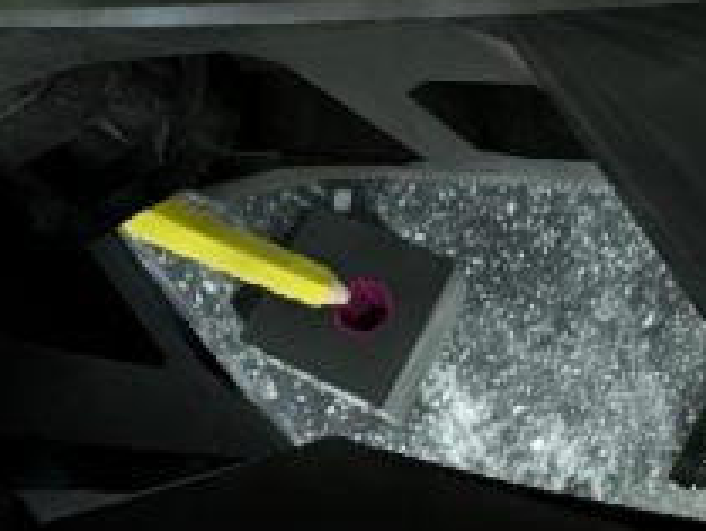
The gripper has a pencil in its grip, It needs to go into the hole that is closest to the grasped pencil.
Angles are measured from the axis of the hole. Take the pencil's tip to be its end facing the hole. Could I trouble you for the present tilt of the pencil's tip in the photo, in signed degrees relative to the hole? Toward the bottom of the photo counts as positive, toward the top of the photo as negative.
+3°

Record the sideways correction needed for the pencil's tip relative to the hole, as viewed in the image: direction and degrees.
Left, 23°
